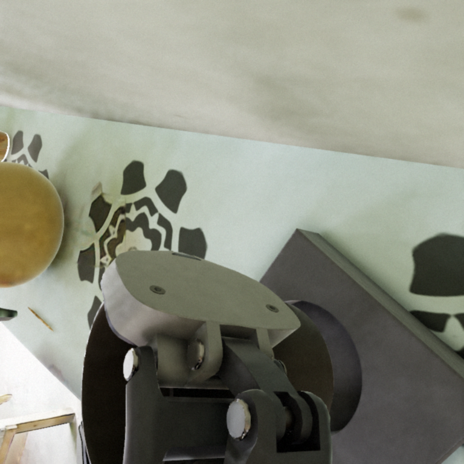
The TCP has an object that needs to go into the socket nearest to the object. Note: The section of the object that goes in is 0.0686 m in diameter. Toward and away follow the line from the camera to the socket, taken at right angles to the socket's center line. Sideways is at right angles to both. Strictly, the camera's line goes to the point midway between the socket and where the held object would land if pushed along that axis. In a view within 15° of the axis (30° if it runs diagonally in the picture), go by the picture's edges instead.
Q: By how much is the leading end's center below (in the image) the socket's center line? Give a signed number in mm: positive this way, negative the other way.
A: -0.6

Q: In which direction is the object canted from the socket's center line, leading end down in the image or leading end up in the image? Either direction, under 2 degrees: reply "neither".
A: Down

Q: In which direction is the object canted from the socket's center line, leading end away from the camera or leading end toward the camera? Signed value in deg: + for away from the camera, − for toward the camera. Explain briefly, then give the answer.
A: If it were straight, the object would be seen about 34° from end-on
It's seen about 45° from end-on
Its tail end leans 45 - 34 = 11° away from the camera, so its leading end points toward the camera
So: -11

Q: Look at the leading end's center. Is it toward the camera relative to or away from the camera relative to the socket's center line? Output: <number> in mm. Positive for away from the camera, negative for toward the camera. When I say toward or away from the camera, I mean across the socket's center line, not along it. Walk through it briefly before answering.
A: Leading end at (280, 371), socket at (297, 368)
Gap along the axis ≈ 24.4 mm
Pushed straight in, it lands at (306, 364)
Its miss has a component of 9.7 px toward the camera
Scale that way ≈ 1.65 px/mm
Offset = 9.7 / 1.65 = 5.9 mm
So: -5.9

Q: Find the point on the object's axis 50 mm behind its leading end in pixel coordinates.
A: (190, 380)

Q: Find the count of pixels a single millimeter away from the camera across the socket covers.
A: 1.6

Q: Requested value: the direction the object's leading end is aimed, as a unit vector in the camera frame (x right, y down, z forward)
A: [0.77, 0.13, 0.62]

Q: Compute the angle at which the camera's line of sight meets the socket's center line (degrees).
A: 32 degrees

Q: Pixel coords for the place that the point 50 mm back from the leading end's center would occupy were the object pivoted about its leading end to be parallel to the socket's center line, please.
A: (207, 390)

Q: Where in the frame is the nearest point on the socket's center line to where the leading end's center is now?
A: (270, 375)
